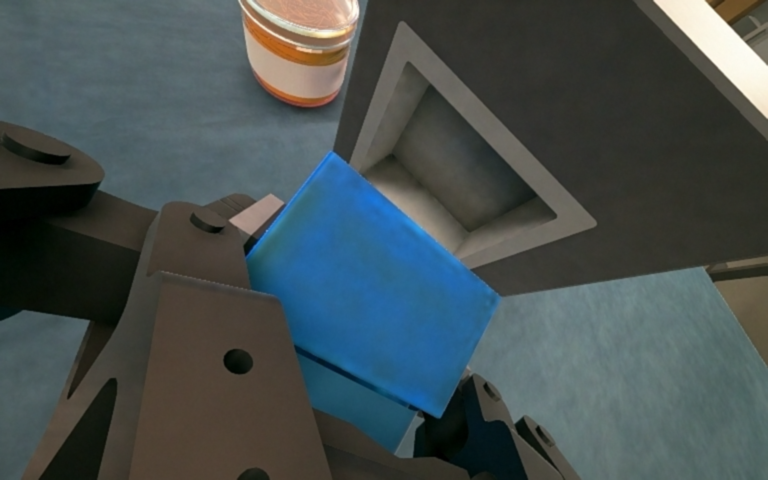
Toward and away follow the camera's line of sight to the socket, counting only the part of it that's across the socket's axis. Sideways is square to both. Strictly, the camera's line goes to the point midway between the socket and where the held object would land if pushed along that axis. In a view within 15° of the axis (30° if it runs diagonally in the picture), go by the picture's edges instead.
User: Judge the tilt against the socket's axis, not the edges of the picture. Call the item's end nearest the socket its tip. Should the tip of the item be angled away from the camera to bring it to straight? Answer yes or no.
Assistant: yes

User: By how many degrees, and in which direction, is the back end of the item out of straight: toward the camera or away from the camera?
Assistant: 14°, away from the camera

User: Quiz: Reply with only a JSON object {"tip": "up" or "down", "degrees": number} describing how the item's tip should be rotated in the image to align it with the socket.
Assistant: {"tip": "down", "degrees": 13}
